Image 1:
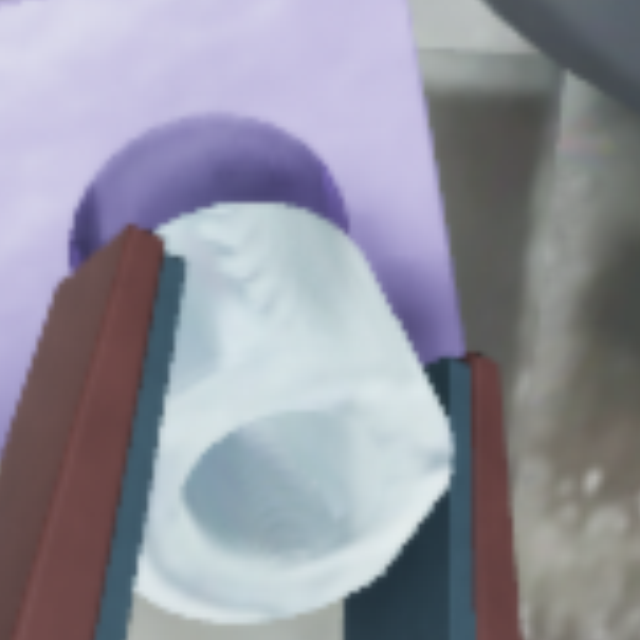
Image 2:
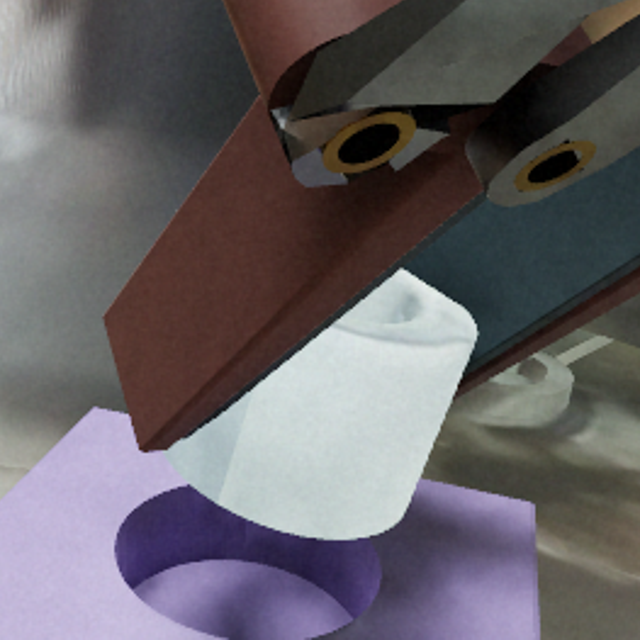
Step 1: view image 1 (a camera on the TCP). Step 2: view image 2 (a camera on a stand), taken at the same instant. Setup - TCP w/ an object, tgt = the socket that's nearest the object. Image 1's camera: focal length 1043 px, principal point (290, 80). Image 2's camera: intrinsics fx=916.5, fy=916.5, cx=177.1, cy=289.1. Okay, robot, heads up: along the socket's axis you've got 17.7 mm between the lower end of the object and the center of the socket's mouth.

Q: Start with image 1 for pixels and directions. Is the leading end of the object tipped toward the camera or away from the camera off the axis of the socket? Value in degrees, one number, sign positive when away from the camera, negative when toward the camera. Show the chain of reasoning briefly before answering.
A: If it were straight, the object would be seen about 28° from end-on
It's seen about 39° from end-on
Its rear end leans 39 - 28 = 11° away from the camera, so its leading end points toward the camera
Answer: -11

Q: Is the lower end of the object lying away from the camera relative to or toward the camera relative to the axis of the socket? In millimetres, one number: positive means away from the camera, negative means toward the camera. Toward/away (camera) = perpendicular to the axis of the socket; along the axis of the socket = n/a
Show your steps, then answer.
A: Image 1: leading end at (235, 330), socket at (212, 250)
Image 2: leading end at (281, 453), socket at (246, 550)
Let g be the gap along the axis, d the offset away from image 1's camera, and s the offset to the right in image 1
s ≈ 0.1 mm
In image 1 it looks 10.6 mm out along the axis: 0.4 g + 0.91 d = 10.6
In image 2 it looks 14.2 mm out along the axis: 0.82 g - 0.1 d + 0.56 s = 14.2
Solving: g = 17.7 mm, d = 3.9 mm
Answer: 3.9

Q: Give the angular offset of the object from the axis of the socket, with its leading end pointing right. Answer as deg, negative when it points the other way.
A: 0
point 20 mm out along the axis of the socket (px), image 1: (230, 313)
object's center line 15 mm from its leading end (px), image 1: (259, 411)
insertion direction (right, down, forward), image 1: [-0.18, -0.24, 0.95]
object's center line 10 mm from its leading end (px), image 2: (301, 395)
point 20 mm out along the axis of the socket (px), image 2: (258, 434)
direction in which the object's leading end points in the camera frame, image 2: [-0.24, 0.90, 0.37]
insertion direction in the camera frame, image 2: [-0.06, 0.94, 0.33]
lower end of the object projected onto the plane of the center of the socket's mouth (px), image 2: (270, 555)
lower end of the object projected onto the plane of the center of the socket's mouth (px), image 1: (219, 273)

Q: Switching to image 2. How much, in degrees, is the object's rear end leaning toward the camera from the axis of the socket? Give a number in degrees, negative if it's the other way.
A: 1

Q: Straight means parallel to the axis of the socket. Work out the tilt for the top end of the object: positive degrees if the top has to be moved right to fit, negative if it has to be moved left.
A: -11°
